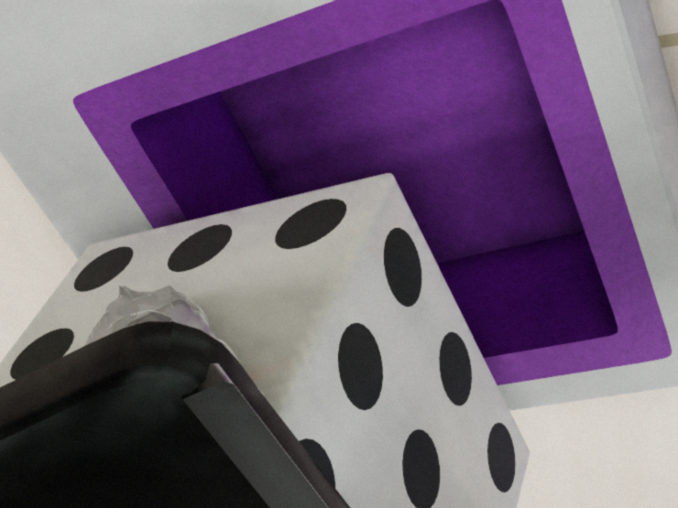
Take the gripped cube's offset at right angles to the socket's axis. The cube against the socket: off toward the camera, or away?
away
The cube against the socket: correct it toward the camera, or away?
toward the camera
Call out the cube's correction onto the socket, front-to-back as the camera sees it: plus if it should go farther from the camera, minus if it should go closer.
-17.0 mm
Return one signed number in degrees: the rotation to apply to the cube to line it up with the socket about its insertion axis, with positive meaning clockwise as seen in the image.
2
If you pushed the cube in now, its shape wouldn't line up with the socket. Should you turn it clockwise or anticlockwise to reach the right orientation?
Turn it clockwise.
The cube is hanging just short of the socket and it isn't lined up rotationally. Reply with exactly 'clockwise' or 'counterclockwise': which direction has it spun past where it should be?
counterclockwise
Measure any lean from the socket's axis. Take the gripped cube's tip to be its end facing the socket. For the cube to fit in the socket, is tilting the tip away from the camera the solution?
Yes
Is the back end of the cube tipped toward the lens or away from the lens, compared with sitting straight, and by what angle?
Away from the lens, 3°
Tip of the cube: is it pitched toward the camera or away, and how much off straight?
Toward, 3°
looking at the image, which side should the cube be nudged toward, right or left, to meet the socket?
right
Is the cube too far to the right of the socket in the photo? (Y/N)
N
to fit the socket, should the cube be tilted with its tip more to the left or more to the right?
left
